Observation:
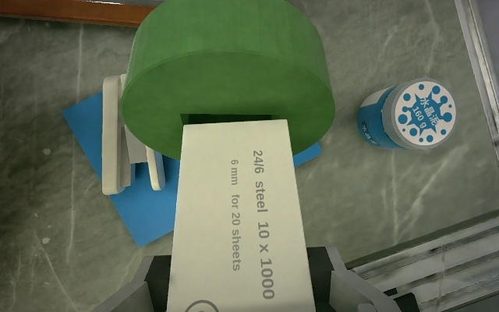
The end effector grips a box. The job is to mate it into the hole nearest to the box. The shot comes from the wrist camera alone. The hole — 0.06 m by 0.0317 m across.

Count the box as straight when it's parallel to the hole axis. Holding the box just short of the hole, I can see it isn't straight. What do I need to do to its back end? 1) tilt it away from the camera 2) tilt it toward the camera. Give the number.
1

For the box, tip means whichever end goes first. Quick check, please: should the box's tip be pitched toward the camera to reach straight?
Yes

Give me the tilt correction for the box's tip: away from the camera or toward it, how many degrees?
Toward the camera, 6°

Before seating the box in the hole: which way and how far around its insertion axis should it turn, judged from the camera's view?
clockwise 5°

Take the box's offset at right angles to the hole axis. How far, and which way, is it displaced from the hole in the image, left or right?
4 mm right

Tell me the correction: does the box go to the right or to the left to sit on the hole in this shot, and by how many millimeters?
To the left, 4 millimeters

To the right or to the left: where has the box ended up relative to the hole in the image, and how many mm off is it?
To the right, 4 mm

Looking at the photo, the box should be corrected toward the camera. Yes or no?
No

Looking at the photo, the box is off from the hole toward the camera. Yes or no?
Yes
